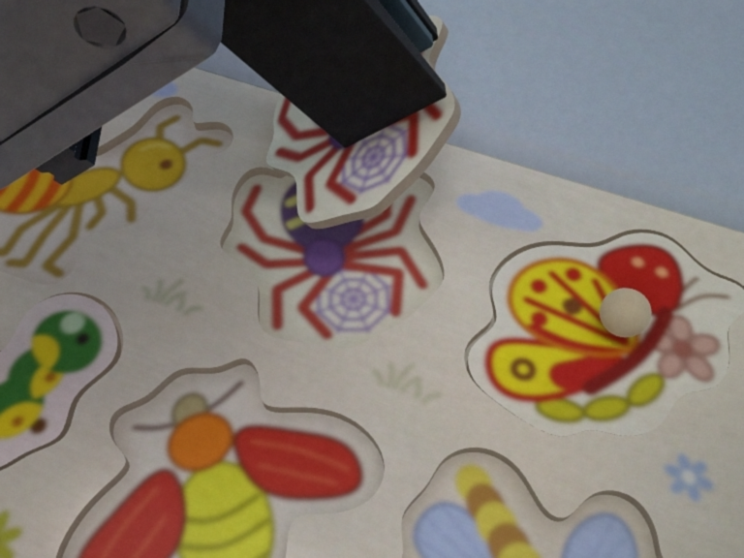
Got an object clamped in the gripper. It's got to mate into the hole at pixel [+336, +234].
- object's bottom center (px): (362, 118)
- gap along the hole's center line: 1.8 cm
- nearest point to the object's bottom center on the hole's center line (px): (334, 193)
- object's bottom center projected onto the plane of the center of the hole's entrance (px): (362, 162)

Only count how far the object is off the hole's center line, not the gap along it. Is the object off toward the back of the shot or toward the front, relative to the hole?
Toward the back

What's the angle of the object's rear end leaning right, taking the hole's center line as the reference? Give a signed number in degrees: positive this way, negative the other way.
-32

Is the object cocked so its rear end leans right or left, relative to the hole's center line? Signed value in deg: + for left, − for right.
+32

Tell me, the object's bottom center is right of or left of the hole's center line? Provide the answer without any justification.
right

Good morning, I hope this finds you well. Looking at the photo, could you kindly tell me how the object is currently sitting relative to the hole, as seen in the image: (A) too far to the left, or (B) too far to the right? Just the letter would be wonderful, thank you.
B
